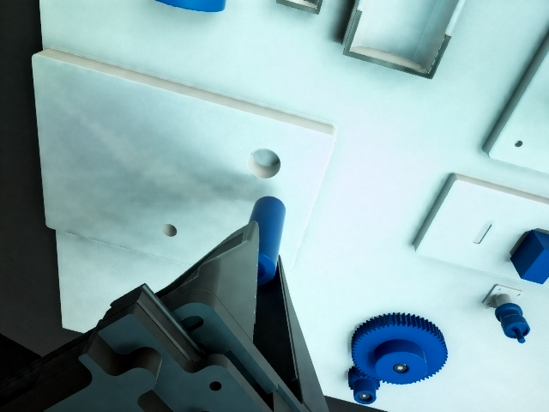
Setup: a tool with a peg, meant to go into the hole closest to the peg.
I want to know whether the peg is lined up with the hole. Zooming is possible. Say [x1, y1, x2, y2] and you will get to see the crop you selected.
[170, 120, 350, 300]
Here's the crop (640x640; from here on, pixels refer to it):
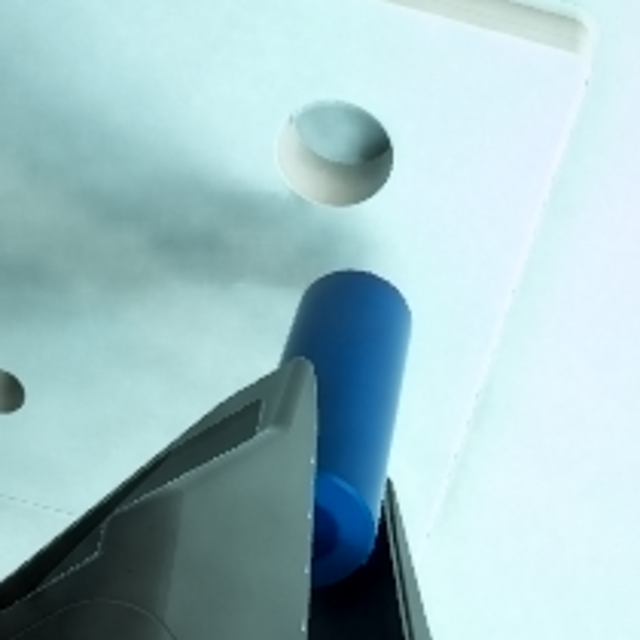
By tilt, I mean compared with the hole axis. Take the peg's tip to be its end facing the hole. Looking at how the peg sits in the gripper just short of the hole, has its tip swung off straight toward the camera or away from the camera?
Its tip has swung 6° away from the camera.
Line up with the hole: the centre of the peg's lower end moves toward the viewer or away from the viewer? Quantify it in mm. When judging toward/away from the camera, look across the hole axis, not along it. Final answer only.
toward, 13.8 mm
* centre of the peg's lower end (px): [354, 320]
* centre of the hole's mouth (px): [334, 155]
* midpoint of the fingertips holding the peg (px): [308, 448]
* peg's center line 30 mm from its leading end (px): [324, 435]
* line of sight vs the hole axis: 28°
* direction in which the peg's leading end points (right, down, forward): [0.11, -0.45, 0.89]
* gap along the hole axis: 18.9 mm
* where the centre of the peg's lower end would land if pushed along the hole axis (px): [371, 251]
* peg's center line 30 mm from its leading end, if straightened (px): [322, 456]
